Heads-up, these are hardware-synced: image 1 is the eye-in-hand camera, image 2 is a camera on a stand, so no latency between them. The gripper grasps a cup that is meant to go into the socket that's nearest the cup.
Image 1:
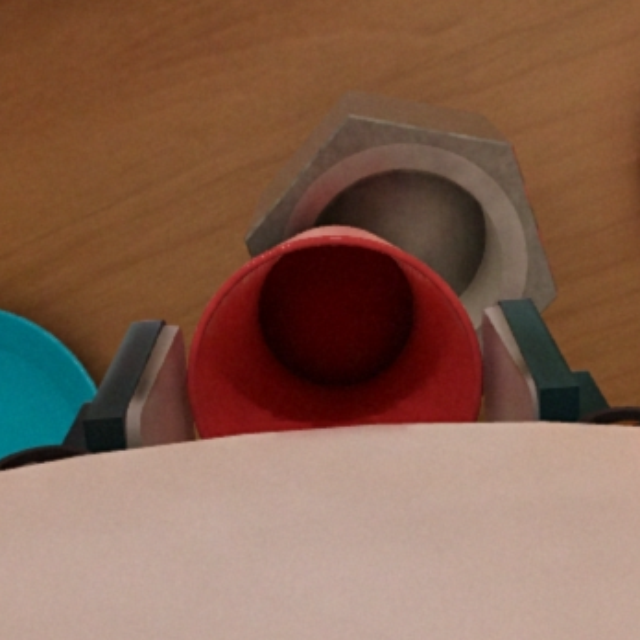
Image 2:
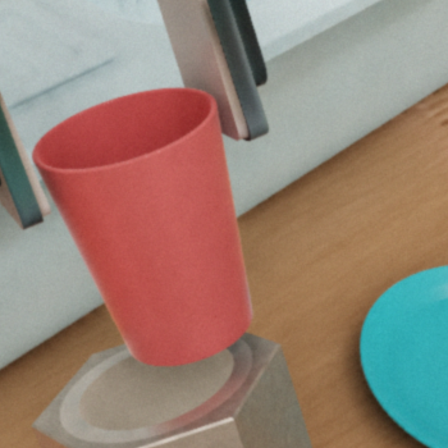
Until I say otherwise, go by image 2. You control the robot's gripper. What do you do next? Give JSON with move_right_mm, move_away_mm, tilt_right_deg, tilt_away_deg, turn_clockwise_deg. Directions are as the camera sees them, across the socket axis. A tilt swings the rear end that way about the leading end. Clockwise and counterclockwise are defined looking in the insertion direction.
{"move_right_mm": -11.9, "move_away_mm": -7.4, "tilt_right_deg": 0, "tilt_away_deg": 5, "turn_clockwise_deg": 0}
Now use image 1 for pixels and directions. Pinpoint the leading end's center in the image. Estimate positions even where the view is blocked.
(335, 308)
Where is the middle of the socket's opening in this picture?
(402, 268)
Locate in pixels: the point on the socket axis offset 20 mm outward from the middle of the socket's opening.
(408, 296)
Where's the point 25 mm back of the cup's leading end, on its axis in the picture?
(335, 338)
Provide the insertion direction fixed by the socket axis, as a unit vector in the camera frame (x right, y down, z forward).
[0.02, -0.32, 0.95]
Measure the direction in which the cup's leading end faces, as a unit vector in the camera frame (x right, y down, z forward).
[0.02, -0.24, 0.97]
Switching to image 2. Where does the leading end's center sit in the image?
(190, 328)
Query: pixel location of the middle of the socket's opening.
(156, 382)
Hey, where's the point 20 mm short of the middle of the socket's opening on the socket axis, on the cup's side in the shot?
(129, 309)
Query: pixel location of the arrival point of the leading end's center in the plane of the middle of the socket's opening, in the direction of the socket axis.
(198, 352)
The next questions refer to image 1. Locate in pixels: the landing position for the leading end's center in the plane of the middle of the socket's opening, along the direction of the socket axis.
(336, 298)
